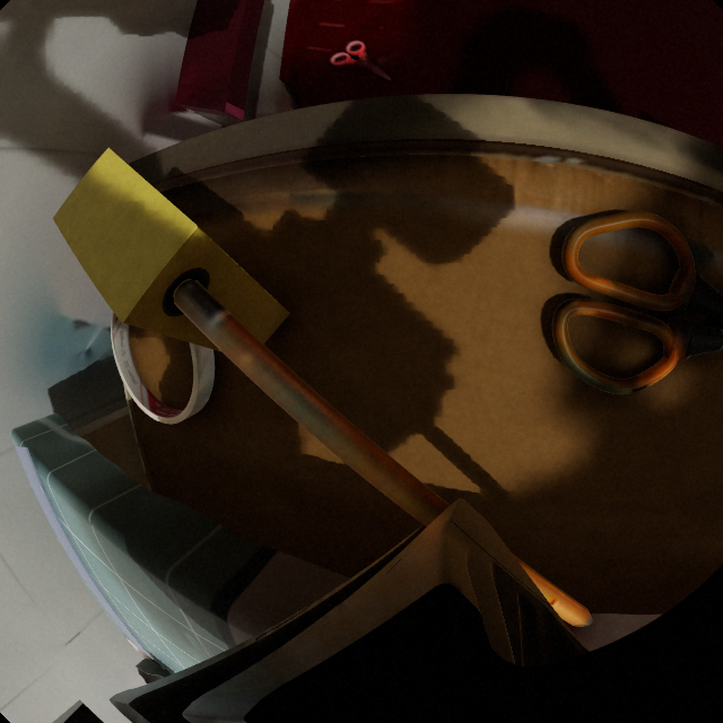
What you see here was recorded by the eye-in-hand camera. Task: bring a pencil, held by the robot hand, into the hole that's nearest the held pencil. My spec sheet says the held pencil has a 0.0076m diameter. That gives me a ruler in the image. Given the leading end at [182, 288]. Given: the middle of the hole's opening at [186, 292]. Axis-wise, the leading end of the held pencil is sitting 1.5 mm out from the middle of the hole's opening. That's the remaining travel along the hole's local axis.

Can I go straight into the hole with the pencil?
No. Tilt the pencil's rear end 7.7° toward the viewer, pivoting on its leading end. Move the pencil 4.8 mm away from the viewer. Then slide it straight in.
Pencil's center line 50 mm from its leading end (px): [341, 436]
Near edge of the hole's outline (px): [176, 281]
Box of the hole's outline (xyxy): [165, 271, 206, 313]
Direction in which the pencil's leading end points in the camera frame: [-0.75, -0.67, -0.04]
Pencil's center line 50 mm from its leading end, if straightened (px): [341, 440]
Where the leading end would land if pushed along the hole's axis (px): [178, 285]
